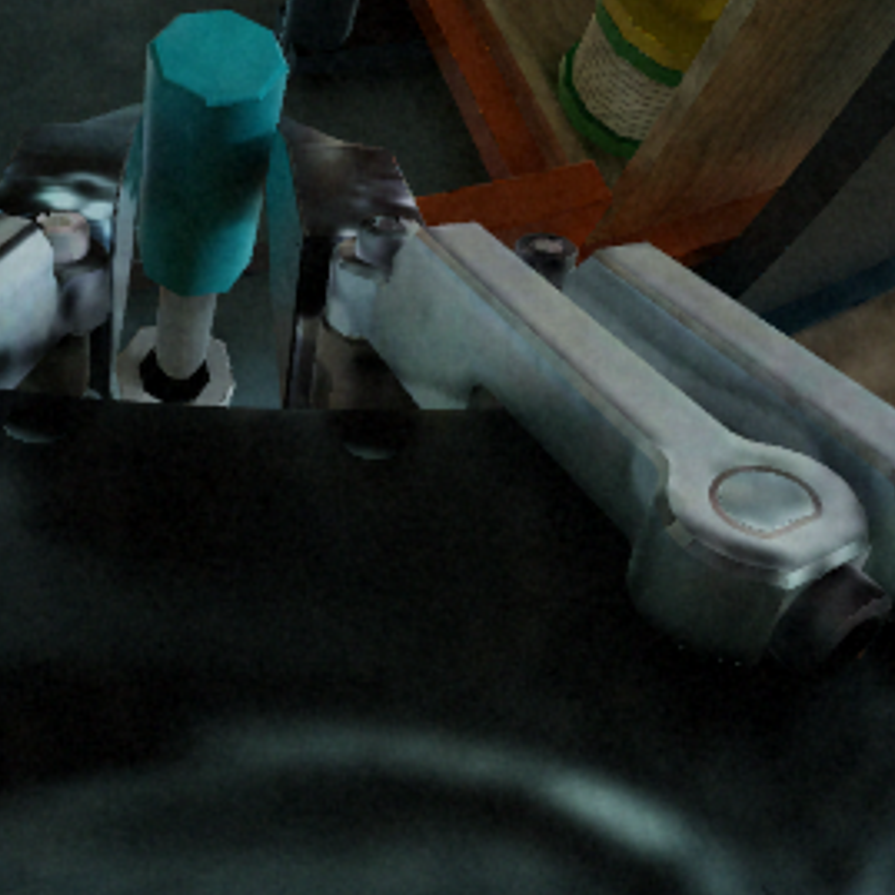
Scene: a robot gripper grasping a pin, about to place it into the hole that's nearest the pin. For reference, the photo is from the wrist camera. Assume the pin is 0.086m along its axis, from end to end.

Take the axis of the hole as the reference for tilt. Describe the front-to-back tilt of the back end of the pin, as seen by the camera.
Leaning away from the camera
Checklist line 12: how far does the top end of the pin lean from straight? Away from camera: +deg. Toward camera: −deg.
5°
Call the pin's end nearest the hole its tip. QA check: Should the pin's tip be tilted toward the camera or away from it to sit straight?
The tip should be tilted 5° away from the camera.
